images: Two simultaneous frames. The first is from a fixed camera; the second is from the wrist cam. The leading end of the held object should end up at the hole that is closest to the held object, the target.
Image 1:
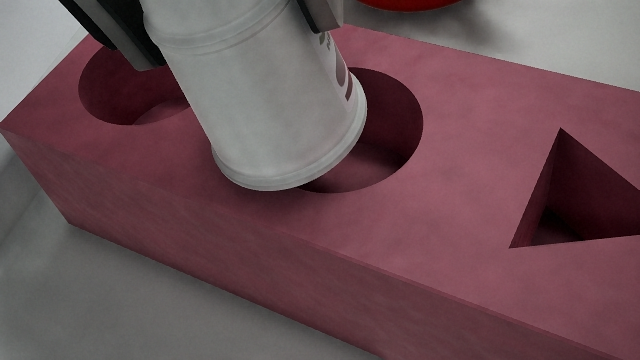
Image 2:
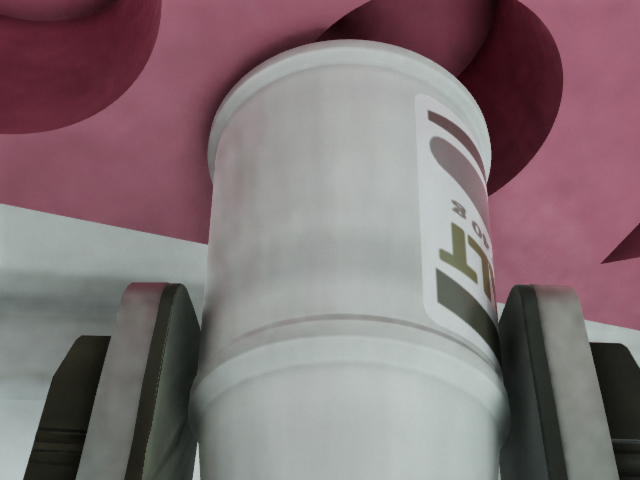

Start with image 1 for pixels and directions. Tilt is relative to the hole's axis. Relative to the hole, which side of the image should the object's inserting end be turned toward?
Left

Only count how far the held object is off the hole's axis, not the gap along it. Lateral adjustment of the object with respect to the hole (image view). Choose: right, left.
Right

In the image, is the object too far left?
Yes

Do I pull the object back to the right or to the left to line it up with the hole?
right
